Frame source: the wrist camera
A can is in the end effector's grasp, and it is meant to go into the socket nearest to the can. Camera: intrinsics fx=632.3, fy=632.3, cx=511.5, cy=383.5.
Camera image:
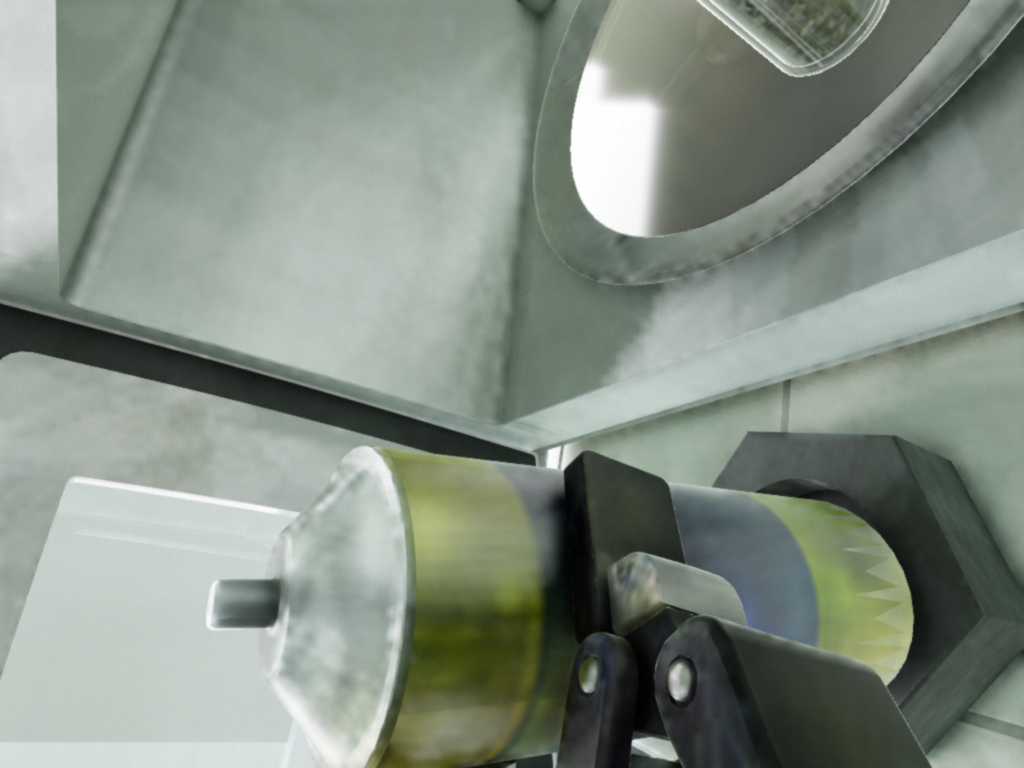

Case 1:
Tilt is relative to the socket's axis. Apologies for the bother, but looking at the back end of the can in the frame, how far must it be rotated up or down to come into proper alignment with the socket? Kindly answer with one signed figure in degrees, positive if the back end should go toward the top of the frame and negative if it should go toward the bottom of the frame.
+7°

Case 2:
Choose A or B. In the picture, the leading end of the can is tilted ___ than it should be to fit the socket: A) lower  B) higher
B

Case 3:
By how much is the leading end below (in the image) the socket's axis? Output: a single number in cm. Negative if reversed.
0.68

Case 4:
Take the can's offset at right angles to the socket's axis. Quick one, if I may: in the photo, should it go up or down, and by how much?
Up, 6.8 mm

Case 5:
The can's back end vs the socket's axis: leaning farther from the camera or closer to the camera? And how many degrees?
0 degrees

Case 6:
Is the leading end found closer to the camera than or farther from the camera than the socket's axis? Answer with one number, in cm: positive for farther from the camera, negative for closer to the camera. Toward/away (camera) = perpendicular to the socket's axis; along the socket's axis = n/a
-1.71
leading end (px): (811, 597)
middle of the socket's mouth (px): (793, 570)
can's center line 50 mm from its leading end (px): (695, 598)
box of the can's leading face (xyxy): [732, 499, 915, 704]
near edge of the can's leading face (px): (915, 620)
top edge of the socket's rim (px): (803, 478)
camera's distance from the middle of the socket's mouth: 23.9 cm
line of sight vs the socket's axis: 34 degrees
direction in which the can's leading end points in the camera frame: [0.84, 0.17, 0.51]
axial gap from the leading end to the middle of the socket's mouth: 1.52 cm
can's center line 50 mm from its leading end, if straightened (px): (697, 574)
